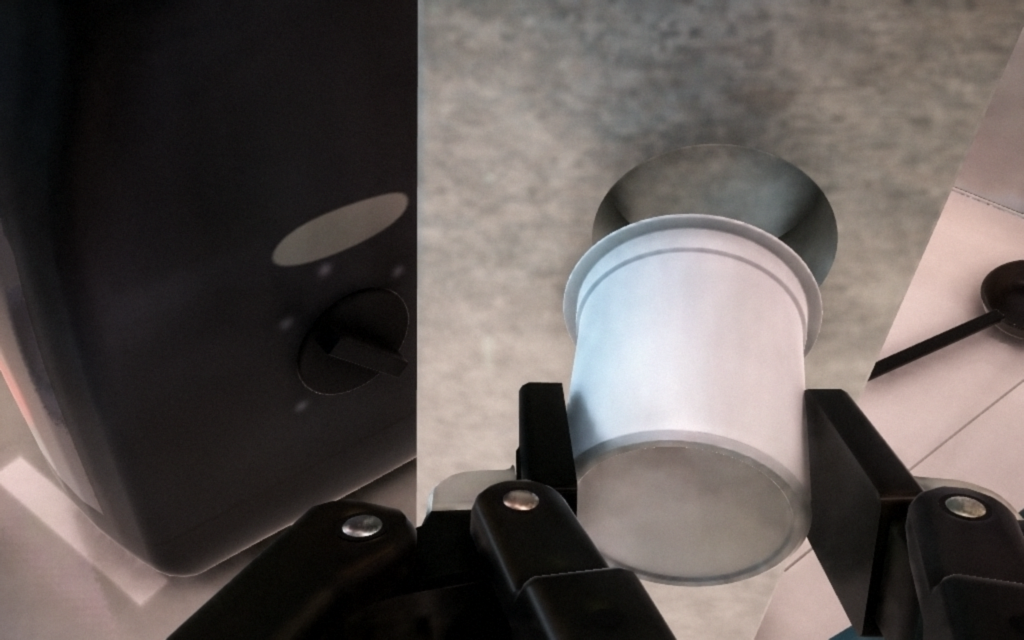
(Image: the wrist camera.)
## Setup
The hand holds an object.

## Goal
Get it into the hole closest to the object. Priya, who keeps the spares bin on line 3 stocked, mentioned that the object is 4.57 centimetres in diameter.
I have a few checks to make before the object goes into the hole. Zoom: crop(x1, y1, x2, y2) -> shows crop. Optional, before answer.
crop(380, 30, 940, 590)
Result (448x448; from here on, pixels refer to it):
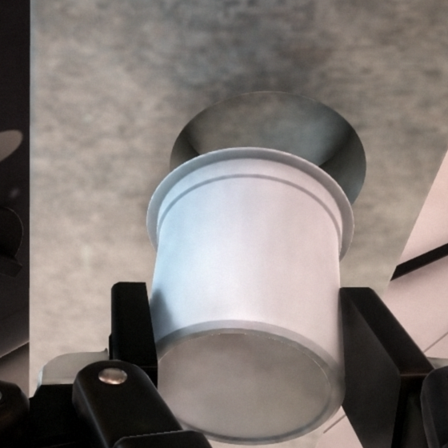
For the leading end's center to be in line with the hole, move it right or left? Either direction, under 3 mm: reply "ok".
right
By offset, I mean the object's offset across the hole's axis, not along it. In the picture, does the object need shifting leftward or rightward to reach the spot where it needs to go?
It needs shifting rightward.
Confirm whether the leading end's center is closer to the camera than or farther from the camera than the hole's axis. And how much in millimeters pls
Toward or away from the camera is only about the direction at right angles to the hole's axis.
0.4 mm closer
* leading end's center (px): (248, 224)
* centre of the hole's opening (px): (265, 172)
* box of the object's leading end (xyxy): [147, 144, 353, 293]
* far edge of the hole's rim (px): (263, 241)
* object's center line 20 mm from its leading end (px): (244, 289)
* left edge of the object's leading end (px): (147, 221)
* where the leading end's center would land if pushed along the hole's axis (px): (250, 170)
